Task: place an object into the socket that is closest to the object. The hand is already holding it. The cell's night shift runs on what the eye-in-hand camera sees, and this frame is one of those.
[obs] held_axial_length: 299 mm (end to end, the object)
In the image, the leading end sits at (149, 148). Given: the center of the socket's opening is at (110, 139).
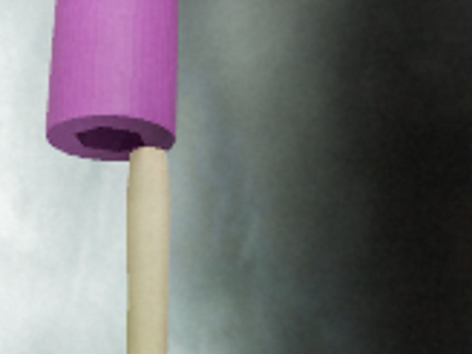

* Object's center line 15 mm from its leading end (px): (148, 237)
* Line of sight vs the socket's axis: 69°
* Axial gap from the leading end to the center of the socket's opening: 5 mm
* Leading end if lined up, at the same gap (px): (109, 168)
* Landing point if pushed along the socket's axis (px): (150, 117)

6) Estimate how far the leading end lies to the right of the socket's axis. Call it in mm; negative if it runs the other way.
6

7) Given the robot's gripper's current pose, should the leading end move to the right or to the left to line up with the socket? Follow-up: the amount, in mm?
Left, 6 mm

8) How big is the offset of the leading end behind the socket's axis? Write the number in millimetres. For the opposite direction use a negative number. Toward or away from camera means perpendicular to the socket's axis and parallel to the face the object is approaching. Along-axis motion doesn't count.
-10

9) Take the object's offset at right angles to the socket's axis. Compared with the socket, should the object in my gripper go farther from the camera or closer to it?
It should go farther from the camera.

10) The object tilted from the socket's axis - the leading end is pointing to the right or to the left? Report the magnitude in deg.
Left, 1°

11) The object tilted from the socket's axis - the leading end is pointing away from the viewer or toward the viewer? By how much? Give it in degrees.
Away, 8°
